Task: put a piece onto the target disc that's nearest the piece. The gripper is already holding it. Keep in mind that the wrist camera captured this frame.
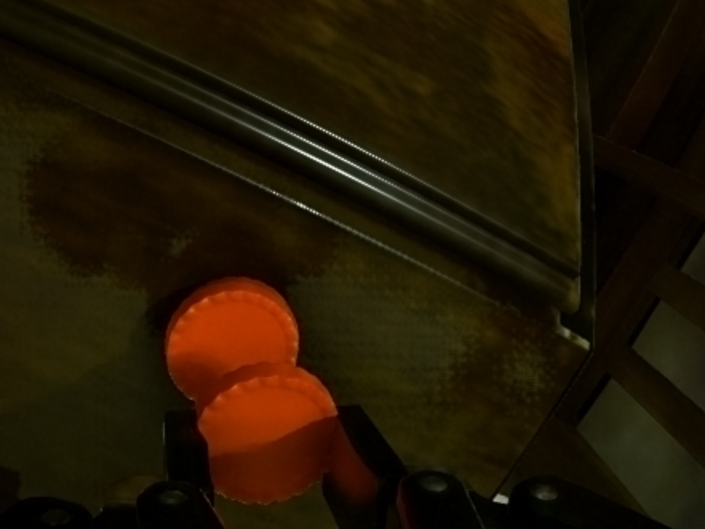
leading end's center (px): [262, 426]
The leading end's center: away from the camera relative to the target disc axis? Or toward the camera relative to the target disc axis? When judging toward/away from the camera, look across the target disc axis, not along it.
away
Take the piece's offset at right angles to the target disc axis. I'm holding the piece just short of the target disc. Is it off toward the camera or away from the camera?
It's off away from the camera.
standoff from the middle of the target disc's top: 25 mm
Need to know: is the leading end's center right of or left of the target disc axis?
right
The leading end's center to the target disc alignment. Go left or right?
left
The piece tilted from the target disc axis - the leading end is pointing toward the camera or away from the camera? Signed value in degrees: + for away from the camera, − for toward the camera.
-1
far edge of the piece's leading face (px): [278, 482]
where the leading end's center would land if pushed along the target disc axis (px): [246, 373]
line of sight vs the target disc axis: 27°
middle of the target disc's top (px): [233, 353]
